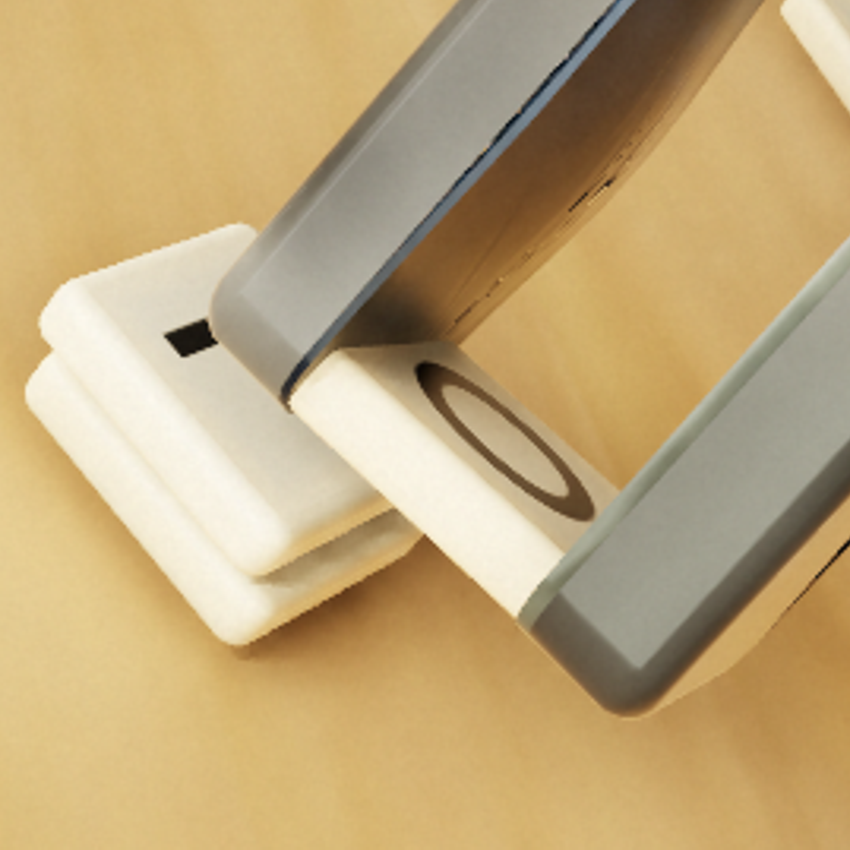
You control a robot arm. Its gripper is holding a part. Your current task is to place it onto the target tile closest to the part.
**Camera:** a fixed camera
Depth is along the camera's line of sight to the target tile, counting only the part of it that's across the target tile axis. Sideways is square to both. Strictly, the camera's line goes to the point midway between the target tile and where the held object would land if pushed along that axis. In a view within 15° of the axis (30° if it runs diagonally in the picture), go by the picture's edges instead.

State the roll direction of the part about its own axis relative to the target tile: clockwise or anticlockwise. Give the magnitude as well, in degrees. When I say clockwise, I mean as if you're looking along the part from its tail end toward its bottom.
7° anticlockwise
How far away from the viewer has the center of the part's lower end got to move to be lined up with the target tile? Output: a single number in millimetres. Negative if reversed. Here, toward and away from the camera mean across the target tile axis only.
3
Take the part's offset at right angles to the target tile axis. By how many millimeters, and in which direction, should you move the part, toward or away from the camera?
3 mm away from the camera
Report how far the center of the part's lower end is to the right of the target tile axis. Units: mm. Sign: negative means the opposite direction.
12
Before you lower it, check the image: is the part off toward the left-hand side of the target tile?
No
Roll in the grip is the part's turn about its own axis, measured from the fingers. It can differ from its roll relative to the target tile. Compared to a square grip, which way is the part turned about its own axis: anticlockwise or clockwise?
Anticlockwise
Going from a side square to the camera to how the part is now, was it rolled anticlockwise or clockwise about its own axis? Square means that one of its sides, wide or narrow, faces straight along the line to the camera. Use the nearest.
Clockwise
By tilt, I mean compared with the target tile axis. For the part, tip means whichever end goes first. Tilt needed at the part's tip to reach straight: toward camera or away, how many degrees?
Away, 17°
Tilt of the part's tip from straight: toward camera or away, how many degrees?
Toward, 17°
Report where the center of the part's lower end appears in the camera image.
(455, 497)
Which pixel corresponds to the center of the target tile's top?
(266, 365)
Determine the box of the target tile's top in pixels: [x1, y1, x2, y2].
[57, 210, 468, 546]
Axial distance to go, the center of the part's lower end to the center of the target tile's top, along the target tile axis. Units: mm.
4 mm
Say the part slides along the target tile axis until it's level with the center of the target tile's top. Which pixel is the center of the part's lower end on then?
(415, 539)
